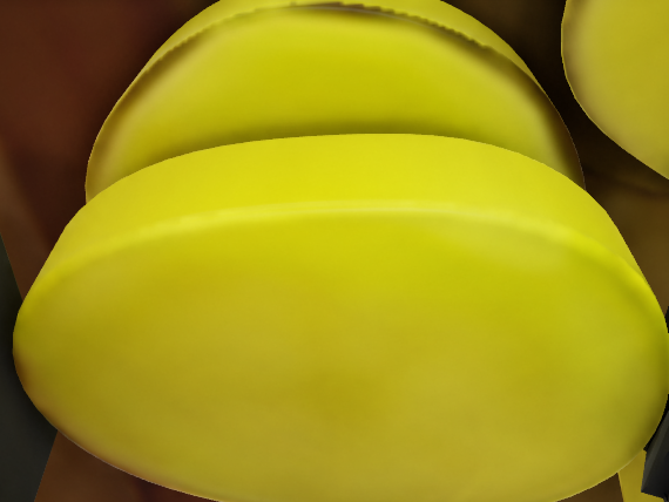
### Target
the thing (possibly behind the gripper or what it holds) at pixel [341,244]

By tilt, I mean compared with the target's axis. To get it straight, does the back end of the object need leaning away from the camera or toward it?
Toward the camera
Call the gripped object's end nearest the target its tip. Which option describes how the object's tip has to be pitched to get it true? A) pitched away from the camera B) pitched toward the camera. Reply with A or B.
A
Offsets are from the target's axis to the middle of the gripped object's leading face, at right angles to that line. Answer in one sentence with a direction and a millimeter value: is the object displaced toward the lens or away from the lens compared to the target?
It is displaced 5.2 mm toward the lens.
